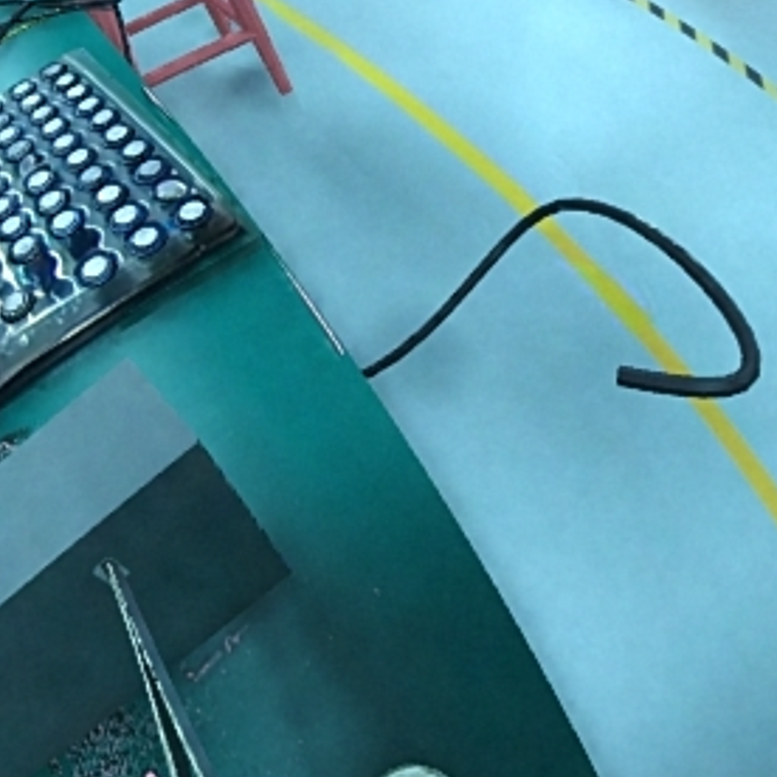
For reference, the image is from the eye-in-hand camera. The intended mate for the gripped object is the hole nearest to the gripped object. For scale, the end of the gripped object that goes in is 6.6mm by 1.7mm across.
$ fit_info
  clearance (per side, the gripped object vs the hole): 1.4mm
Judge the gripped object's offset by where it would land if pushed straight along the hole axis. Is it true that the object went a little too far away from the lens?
No
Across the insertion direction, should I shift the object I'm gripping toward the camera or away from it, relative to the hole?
I should shift it away from the camera.
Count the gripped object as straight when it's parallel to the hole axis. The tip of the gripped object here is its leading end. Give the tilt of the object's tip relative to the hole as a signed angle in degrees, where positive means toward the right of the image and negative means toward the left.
+12°
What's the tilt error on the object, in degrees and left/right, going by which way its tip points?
12° right
